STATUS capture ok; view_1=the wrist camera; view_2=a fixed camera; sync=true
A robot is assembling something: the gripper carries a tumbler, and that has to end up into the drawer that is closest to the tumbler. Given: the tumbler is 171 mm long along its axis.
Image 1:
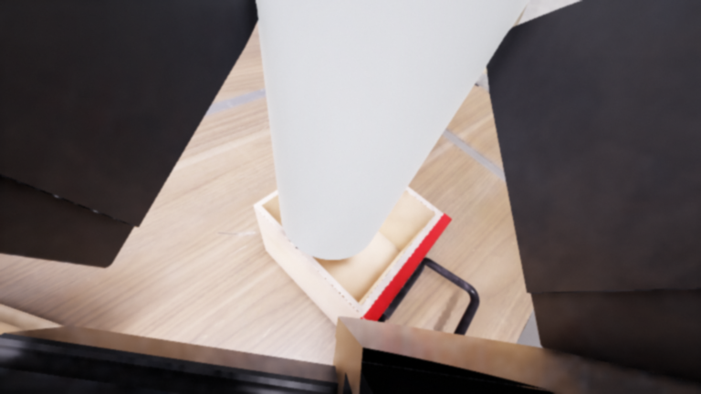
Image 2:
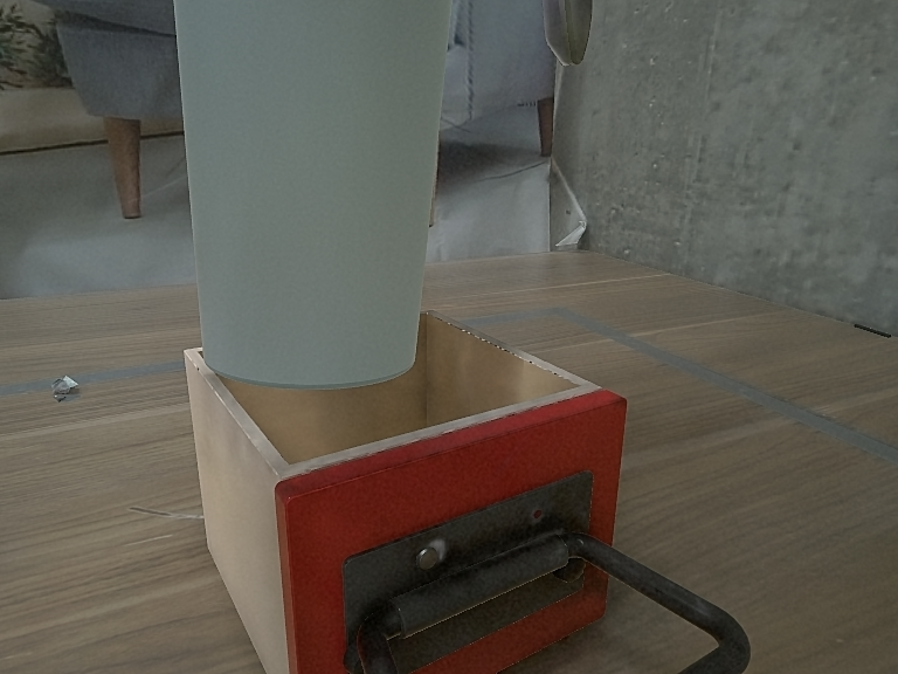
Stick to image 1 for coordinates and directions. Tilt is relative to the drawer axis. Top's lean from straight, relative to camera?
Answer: 6° away from the camera.
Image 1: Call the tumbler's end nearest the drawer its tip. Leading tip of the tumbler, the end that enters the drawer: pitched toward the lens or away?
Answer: Toward the lens
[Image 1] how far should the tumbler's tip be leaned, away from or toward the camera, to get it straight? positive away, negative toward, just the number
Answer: +6°
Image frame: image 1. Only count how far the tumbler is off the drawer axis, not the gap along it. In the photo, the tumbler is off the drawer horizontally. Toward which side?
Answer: The left side
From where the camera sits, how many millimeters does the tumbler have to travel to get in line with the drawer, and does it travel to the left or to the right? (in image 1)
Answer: 16.5 mm, to the right
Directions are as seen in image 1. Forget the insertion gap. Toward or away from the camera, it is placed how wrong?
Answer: Too much toward the camera
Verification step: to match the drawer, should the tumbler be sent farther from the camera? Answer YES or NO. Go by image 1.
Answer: YES
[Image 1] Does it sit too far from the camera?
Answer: No.
